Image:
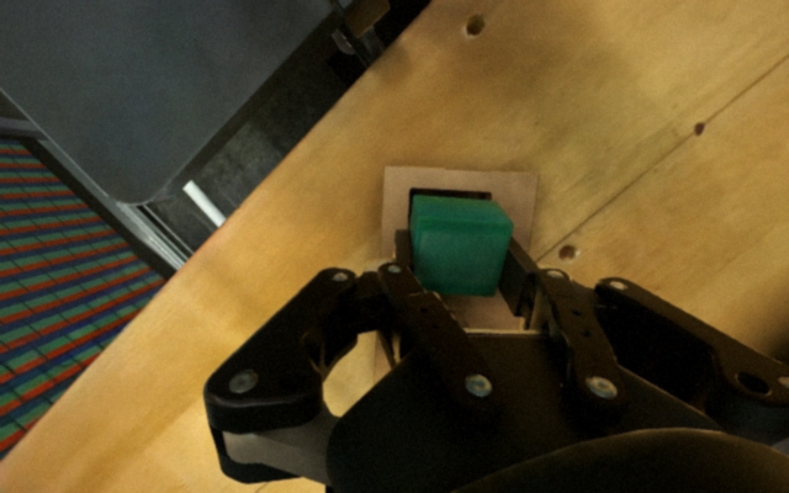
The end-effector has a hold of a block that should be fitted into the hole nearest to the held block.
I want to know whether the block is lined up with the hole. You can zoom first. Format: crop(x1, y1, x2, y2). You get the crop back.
crop(380, 140, 540, 300)
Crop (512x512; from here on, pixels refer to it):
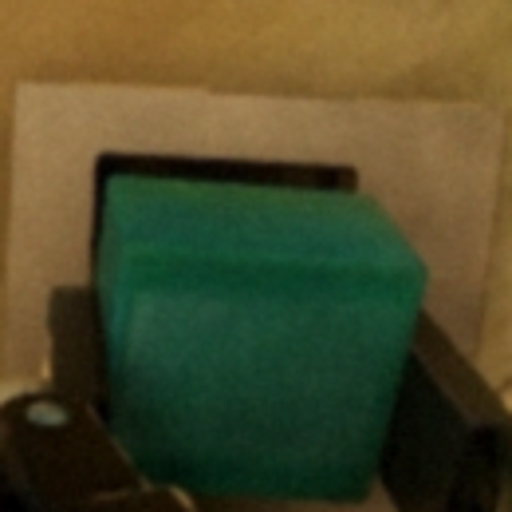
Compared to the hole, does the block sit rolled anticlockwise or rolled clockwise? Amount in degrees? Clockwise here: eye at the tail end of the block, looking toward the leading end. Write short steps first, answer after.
Across its leading end, its midline runs from [93, 288] to [349, 306]
Matched to the hole, that would run from [92, 293] to [350, 301]
So it's rolled about 2° clockwise
Final answer: Clockwise, 2°
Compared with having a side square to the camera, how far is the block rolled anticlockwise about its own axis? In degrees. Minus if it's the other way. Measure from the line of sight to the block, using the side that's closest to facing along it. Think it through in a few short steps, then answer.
Across its leading end, its midline runs from [93, 288] to [349, 306]
Square to the camera, that would run from [101, 342] to [347, 250]
So it's rolled about 27° clockwise
Final answer: -27
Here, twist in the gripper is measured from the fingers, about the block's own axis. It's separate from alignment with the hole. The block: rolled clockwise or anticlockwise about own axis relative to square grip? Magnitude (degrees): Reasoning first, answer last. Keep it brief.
Across its leading end, its midline runs from [93, 288] to [349, 306]
Square in the fingers, that would run from [92, 293] to [350, 301]
So it's rolled about 2° clockwise
Final answer: Clockwise, 2°
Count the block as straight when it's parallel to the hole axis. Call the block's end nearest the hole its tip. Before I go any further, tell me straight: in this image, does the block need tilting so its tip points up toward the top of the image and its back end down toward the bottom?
No
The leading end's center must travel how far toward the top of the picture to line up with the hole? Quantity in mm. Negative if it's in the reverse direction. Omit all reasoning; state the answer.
0.6
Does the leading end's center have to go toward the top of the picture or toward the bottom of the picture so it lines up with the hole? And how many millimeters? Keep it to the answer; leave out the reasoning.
Up, 0.6 mm
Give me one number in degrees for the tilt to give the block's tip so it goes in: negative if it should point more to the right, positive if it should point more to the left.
-5°
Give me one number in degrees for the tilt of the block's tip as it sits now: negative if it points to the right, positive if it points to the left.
+5°
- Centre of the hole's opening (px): [215, 282]
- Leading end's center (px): [222, 297]
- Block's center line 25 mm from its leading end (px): [253, 380]
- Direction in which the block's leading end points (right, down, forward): [-0.03, -0.47, 0.88]
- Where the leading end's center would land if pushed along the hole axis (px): [216, 286]
